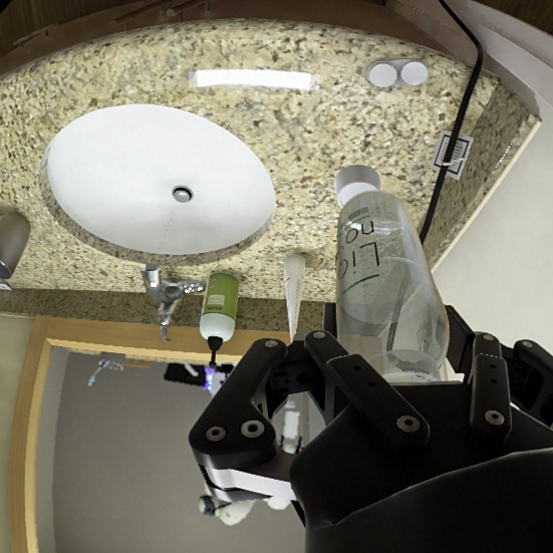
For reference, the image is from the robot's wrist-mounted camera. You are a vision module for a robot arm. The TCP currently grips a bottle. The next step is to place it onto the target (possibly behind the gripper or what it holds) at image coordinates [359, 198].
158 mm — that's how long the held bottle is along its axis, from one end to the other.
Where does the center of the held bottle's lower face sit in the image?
(374, 220)
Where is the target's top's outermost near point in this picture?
(356, 182)
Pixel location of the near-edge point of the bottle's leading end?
(369, 189)
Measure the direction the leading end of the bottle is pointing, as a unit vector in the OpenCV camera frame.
[0.01, -0.75, 0.66]
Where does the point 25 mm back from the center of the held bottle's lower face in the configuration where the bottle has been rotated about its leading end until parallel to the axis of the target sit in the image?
(378, 245)
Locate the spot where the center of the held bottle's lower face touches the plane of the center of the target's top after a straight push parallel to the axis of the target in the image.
(372, 212)
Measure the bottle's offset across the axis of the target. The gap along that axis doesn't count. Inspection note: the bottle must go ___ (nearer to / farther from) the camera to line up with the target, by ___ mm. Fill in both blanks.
Nearer to, 16.4 mm
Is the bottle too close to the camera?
No.
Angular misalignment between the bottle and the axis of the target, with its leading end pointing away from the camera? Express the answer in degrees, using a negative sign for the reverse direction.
15
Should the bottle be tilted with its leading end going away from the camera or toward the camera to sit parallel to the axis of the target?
toward
